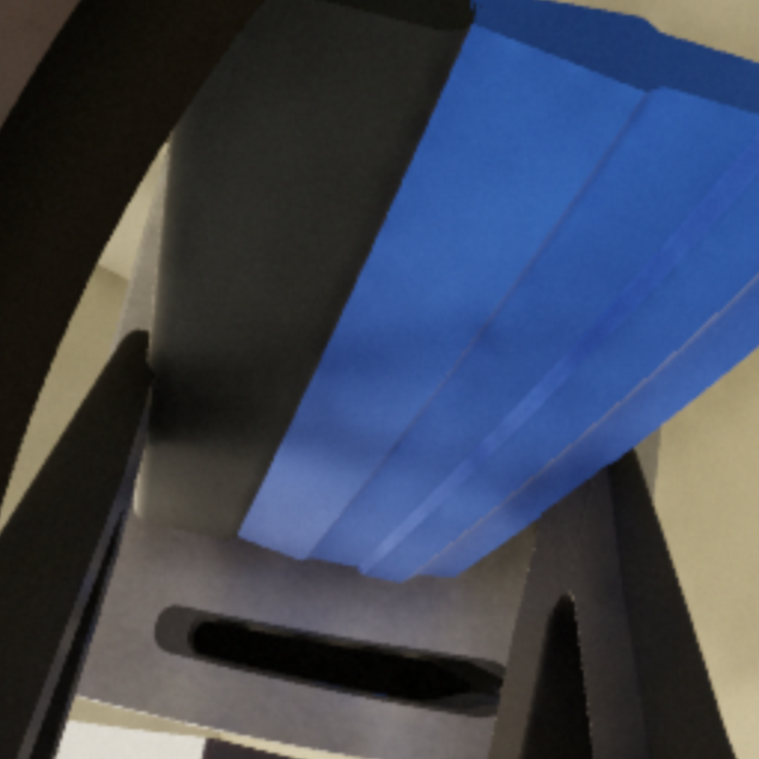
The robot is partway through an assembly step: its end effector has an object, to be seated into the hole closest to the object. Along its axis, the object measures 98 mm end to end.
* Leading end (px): (296, 540)
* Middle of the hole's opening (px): (355, 667)
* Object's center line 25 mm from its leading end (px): (334, 486)
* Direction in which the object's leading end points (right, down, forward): [-0.15, 0.54, 0.83]
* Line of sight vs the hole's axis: 7°
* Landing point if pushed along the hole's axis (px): (295, 542)
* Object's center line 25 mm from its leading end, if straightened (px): (313, 516)
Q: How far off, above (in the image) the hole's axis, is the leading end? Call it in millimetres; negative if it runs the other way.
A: 17
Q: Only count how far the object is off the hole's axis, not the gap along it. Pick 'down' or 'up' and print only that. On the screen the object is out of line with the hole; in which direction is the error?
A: up
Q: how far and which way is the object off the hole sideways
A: 8 mm left
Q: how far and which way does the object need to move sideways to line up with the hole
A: 8 mm right
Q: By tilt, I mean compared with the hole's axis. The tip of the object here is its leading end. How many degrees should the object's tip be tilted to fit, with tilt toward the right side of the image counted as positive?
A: 5°
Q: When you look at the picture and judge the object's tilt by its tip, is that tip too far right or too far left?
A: The tip is too far left.
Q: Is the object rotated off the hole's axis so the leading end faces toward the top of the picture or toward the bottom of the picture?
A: Down
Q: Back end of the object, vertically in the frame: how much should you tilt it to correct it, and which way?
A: 8°, down
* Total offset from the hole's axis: 18 mm
